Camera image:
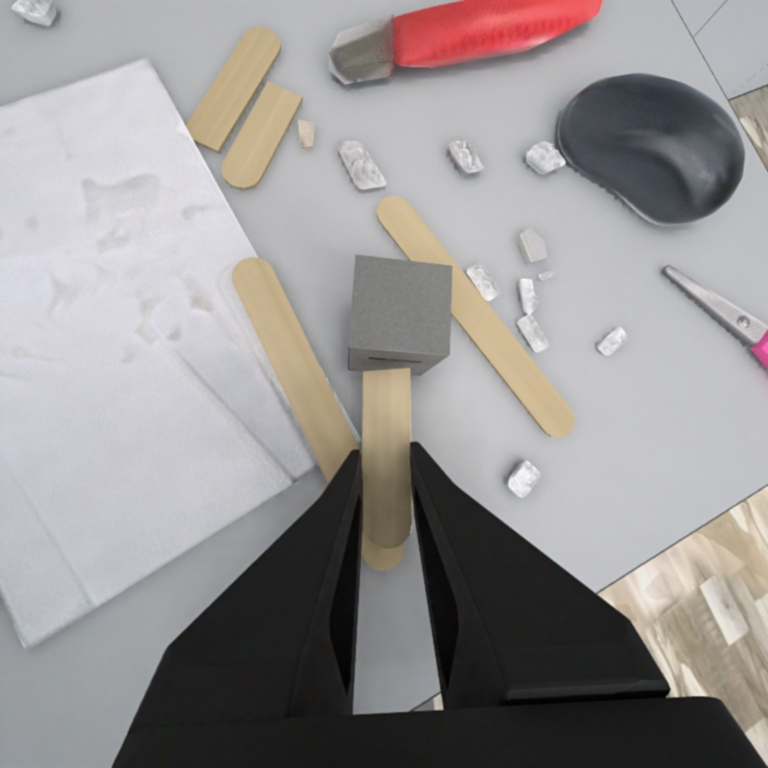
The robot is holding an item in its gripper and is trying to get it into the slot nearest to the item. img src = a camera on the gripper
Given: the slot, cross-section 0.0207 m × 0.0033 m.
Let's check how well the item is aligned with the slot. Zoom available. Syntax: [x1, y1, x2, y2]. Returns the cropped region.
[220, 300, 500, 580]
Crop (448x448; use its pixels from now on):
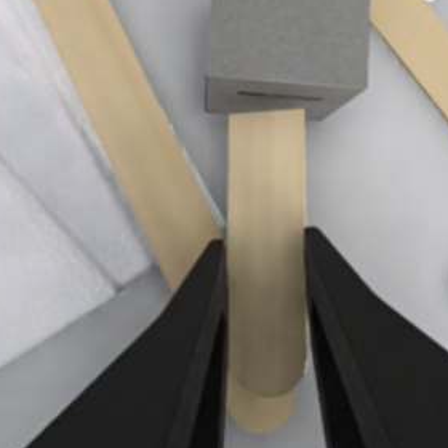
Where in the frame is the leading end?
[265, 112]
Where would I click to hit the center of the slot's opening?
[280, 96]
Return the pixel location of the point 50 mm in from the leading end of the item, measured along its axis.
[266, 326]
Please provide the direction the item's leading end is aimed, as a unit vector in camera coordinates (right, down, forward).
[0.00, -0.98, 0.17]
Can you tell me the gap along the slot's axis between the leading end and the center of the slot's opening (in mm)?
3.6 mm
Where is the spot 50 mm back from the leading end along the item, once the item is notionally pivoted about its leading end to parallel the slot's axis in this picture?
[253, 324]
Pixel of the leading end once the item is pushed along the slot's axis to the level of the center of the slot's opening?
[266, 97]
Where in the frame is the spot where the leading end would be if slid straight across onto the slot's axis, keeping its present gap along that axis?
[279, 111]
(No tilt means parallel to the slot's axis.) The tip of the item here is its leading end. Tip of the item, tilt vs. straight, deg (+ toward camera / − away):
-2°
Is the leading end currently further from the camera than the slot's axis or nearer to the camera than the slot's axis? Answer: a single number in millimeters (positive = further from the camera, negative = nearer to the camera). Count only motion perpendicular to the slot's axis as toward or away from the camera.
2.6
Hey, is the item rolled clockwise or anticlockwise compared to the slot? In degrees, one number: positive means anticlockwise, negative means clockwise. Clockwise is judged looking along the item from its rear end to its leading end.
25
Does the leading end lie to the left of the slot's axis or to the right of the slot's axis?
left
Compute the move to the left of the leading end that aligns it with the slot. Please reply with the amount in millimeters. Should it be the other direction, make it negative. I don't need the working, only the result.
-3.2
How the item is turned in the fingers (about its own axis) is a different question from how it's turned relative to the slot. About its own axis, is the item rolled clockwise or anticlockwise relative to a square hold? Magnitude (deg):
anticlockwise, 18 deg
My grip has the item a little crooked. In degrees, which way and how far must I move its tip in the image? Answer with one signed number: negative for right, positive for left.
-4°
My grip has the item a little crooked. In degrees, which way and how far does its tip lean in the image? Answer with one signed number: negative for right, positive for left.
4°
